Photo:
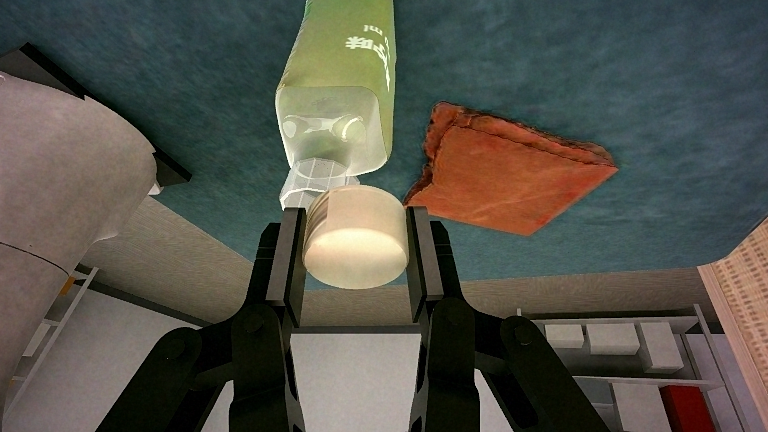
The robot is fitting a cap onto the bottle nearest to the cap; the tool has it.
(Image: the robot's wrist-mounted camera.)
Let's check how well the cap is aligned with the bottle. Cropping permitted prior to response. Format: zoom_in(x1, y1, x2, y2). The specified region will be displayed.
zoom_in(260, 50, 550, 340)
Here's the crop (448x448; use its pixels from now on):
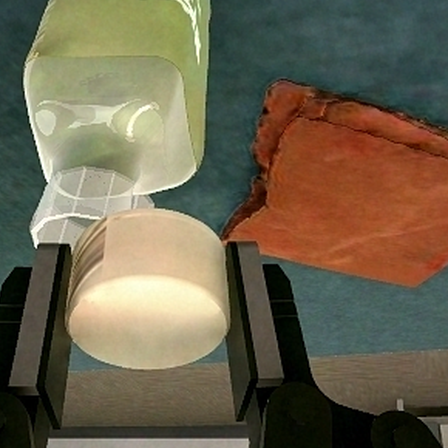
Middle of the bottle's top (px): x=89, y=248
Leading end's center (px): x=150, y=263
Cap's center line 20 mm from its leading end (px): x=148, y=330
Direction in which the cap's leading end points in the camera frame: [-0.04, -0.75, 0.66]
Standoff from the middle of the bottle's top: 10.1 mm
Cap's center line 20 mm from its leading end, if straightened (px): x=137, y=336
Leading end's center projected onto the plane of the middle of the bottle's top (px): x=155, y=231

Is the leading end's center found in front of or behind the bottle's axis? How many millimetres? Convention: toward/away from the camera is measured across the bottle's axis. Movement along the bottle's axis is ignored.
In front, 15.2 mm

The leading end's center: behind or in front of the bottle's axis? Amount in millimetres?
In front, 15.2 mm

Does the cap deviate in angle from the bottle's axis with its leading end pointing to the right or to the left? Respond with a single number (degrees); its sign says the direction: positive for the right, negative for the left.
-5

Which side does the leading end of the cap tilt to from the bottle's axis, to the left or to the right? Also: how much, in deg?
Left, 5°

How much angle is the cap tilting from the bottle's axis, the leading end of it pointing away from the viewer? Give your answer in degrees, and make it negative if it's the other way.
11

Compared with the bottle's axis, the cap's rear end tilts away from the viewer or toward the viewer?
Toward
